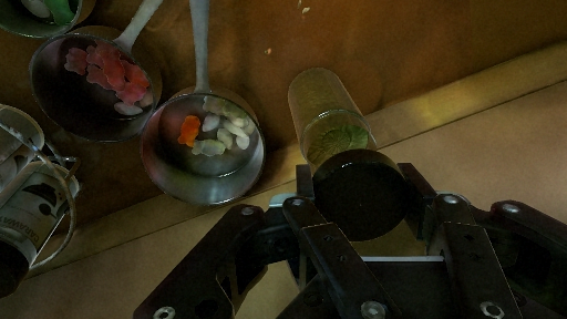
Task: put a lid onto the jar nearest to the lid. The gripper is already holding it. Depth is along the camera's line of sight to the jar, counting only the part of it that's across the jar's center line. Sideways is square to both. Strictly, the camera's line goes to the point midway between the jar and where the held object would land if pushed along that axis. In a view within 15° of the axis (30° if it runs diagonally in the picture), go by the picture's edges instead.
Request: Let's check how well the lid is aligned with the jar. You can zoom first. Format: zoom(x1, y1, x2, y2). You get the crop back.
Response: zoom(230, 60, 420, 250)
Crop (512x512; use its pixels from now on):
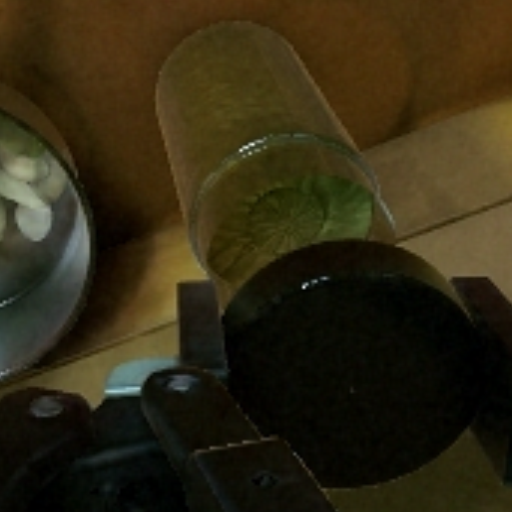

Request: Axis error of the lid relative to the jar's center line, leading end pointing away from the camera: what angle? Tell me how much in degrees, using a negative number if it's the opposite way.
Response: 9

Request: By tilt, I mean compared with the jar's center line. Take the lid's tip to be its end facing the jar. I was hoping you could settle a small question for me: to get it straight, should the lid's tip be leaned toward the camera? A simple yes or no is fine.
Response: Yes
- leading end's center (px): [339, 349]
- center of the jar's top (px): [287, 226]
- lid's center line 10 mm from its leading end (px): [349, 382]
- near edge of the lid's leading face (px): [296, 248]
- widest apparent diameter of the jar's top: 172 px
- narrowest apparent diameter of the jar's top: 139 px
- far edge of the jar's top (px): [313, 287]
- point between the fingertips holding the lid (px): [327, 323]
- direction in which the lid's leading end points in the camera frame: [0.02, -0.47, 0.88]
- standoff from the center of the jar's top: 42.5 mm
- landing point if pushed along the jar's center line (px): [285, 226]
